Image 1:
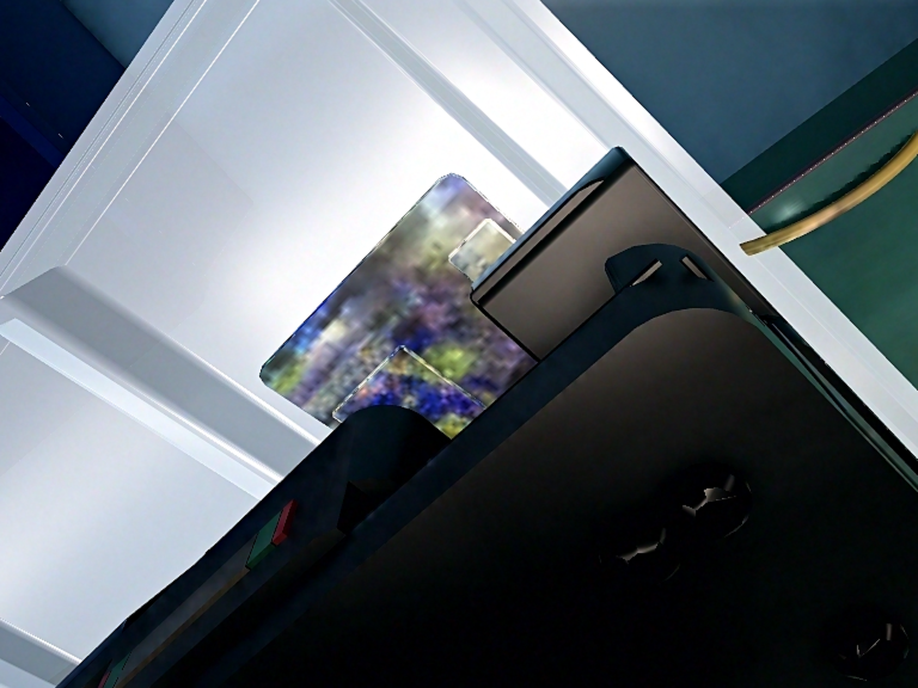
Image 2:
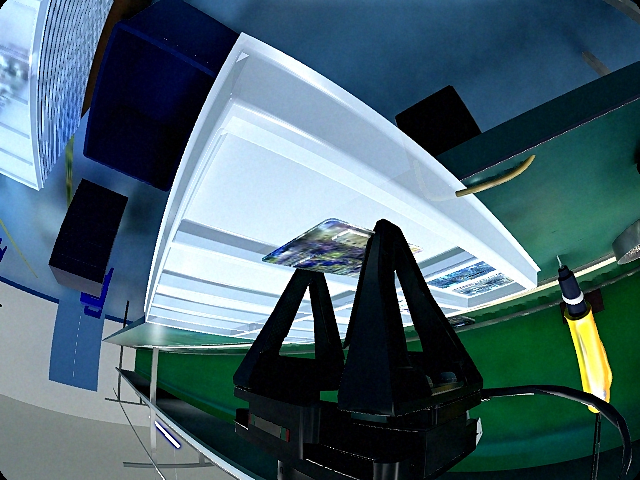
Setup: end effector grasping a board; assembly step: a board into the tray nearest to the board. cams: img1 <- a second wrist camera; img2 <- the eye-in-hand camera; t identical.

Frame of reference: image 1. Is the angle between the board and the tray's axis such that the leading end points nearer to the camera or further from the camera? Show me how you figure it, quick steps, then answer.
Leading end at (472, 373)
10 mm back along its center line: (476, 402)
If it were straight, that would be at (475, 398)
The difference has a component of 4.0 px further from the camera
At about 4.49 px/mm, that's 4.0 / 4.49 = 0.9 mm
Its tail end leans asin(0.9 / 10) = 5° that way, so its leading end points nearer to the camera
=> Nearer
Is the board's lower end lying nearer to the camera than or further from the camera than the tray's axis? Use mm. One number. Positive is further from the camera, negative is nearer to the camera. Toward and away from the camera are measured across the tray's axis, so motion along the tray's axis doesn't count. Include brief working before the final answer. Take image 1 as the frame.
Image 1: leading end at (472, 373), tray at (473, 395)
Image 2: leading end at (343, 254), tray at (344, 252)
Let g be the gap along the axis, d the offset away from image 1's camera, and s the offset to the right in image 1
s ≈ 0.4 mm
In image 1 it looks -4.5 mm out along the axis: 0.5 g + 0.87 d = -4.5
In image 2 it looks 0.9 mm out along the axis: 0.91 g + 0.41 d - 0.04 s = 0.9
Solving: g = 4.5 mm, d = -7.8 mm
=> -7.8
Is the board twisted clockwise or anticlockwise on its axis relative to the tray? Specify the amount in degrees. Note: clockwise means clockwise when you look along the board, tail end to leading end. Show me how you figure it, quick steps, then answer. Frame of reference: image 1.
Across its leading end, its midline runs from (379, 458) to (577, 278)
Matched to the tray, that would run from (381, 459) to (575, 276)
So it's rolled about 1° clockwise
=> Clockwise, 1°
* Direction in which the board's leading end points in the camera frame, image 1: [-0.06, -0.51, 0.86]
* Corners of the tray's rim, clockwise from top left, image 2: (221, 130), (479, 258), (384, 293), (171, 242)
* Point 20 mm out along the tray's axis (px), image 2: (346, 287)
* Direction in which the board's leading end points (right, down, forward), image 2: [-0.04, -0.92, 0.38]
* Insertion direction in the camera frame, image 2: [-0.02, -0.89, 0.46]
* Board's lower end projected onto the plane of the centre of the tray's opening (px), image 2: (343, 246)
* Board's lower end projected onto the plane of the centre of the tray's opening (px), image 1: (471, 363)
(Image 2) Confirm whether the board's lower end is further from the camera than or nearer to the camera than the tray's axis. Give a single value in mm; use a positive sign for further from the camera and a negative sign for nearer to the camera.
-7.8
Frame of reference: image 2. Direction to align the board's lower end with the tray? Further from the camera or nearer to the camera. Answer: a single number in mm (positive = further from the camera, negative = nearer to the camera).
7.8
